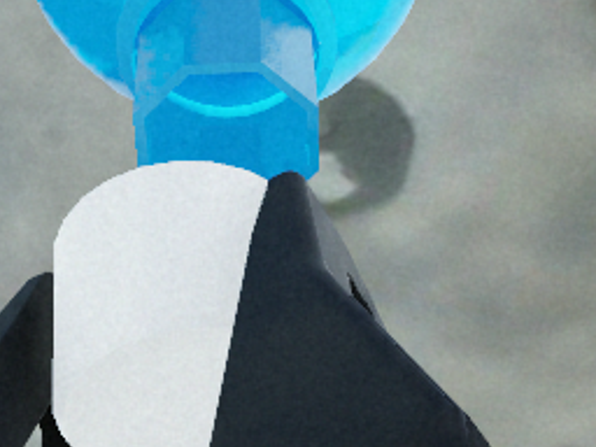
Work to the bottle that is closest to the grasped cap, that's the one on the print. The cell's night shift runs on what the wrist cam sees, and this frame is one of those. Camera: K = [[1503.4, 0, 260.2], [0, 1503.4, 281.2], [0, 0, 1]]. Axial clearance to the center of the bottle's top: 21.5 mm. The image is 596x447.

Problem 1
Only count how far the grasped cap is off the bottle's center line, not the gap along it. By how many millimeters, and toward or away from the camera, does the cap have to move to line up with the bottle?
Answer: 2 mm toward the camera.

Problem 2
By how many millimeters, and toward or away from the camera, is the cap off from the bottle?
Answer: 2 mm away from the camera.

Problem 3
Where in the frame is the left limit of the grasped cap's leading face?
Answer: (53,262)

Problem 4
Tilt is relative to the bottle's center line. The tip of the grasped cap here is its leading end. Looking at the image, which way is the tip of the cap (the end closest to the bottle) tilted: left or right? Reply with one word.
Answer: left

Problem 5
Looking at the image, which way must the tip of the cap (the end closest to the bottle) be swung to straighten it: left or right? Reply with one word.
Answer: right

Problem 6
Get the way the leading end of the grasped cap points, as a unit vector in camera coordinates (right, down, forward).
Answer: [-0.09, -0.72, 0.69]

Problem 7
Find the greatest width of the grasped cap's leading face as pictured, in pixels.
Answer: 259

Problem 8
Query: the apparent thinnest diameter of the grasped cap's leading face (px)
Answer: 181

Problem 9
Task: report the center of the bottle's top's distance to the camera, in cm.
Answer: 19.6 cm

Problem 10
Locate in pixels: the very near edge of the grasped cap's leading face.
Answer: (184,160)

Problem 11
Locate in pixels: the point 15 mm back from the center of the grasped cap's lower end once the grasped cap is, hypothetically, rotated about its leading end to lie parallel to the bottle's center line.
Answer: (181,339)

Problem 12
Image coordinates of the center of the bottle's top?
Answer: (227,143)

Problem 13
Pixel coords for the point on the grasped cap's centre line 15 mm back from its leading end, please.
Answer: (190,352)

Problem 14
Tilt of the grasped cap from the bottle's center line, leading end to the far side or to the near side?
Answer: Near side

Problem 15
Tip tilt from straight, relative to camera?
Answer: 8° toward the camera.

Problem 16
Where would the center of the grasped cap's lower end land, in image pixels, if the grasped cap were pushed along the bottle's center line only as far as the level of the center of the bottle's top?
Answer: (186,156)

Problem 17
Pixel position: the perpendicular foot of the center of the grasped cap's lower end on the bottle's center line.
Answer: (227,243)

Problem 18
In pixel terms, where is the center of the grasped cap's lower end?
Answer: (183,257)

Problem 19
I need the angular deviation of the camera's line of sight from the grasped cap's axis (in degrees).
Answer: 46
